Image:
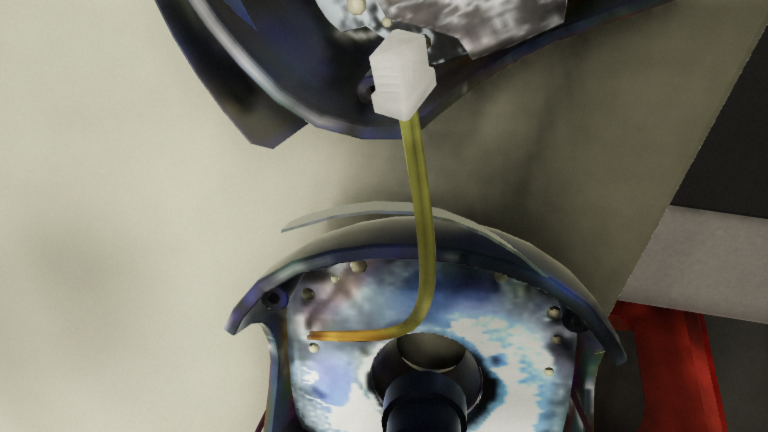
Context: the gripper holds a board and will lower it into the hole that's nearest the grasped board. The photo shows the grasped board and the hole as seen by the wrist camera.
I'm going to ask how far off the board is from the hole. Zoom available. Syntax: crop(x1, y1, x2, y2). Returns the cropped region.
crop(330, 192, 570, 432)
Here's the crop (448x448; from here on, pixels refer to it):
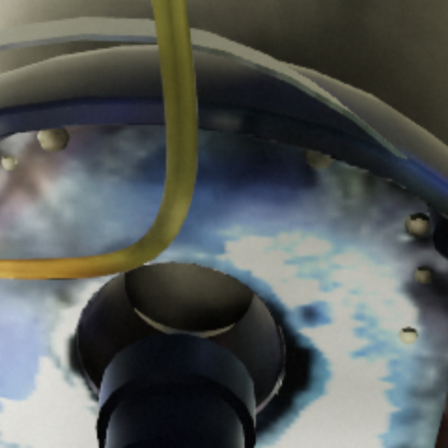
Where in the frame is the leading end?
(177, 391)
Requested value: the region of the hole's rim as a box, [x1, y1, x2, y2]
[76, 263, 284, 437]
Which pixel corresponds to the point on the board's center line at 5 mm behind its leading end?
(175, 425)
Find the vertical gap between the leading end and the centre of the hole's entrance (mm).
10
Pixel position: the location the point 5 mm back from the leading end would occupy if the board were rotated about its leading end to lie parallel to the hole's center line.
(173, 423)
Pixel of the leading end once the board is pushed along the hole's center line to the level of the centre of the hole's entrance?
(185, 334)
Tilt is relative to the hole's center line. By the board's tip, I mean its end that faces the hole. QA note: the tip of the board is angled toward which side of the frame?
Left
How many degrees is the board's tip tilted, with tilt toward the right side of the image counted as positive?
-4°
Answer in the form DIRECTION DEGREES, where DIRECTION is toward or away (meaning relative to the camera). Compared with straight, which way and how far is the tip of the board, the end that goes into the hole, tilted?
toward 2
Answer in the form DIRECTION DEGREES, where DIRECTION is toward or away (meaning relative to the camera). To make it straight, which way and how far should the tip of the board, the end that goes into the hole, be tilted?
away 2
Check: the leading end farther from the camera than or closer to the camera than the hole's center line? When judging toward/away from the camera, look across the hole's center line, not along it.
closer
